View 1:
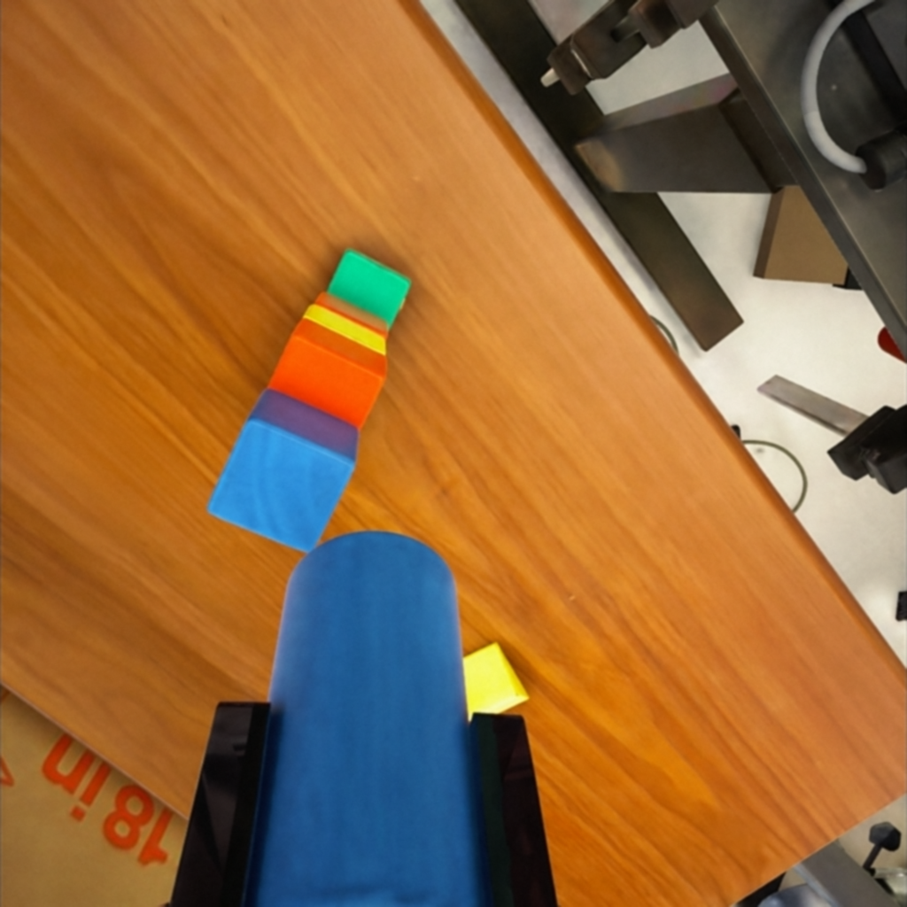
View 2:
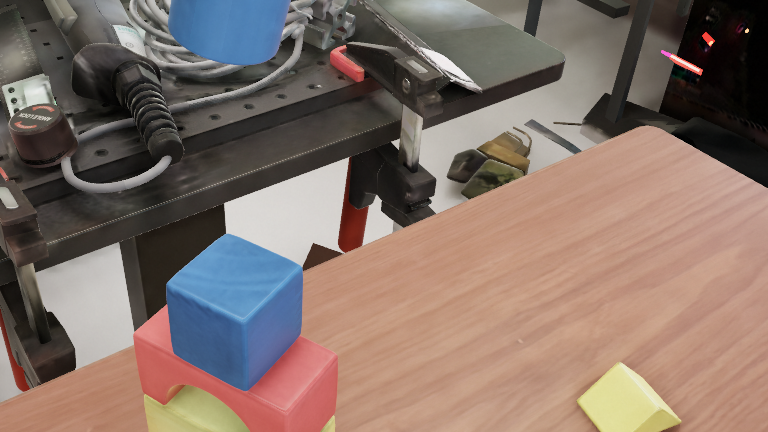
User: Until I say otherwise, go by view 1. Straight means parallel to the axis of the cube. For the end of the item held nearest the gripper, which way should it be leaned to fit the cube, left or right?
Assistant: left
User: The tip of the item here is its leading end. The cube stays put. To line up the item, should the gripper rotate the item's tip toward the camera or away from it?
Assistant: Rotate the tip 13° away from the camera.
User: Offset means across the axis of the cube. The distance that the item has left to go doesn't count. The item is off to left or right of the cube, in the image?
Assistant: Right
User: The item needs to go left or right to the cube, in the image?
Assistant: Left
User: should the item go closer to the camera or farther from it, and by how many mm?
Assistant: farther from the camera, 11 mm
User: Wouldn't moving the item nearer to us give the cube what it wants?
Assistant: No
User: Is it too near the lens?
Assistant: Yes
